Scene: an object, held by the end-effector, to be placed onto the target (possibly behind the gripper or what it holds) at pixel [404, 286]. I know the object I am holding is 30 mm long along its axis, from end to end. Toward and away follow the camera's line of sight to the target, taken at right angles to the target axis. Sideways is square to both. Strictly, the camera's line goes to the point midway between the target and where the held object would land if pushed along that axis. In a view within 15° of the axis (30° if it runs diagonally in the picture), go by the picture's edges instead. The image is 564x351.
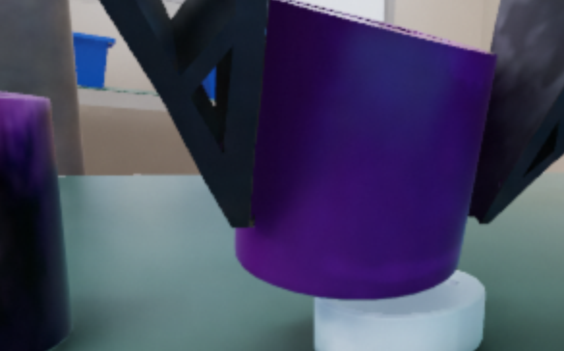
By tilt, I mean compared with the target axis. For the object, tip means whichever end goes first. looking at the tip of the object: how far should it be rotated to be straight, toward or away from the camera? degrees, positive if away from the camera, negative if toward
-9.9°
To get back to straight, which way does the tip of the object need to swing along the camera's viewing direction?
Toward the camera
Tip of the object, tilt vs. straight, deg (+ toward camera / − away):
-9.9°
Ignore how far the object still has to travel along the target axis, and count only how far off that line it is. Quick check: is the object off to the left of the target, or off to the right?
It's off to the left.
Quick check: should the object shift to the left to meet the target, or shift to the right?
It should shift to the right.
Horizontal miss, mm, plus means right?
-6 mm
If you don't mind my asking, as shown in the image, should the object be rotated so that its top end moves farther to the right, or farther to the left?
Its top end should move 4.8° farther to the left.
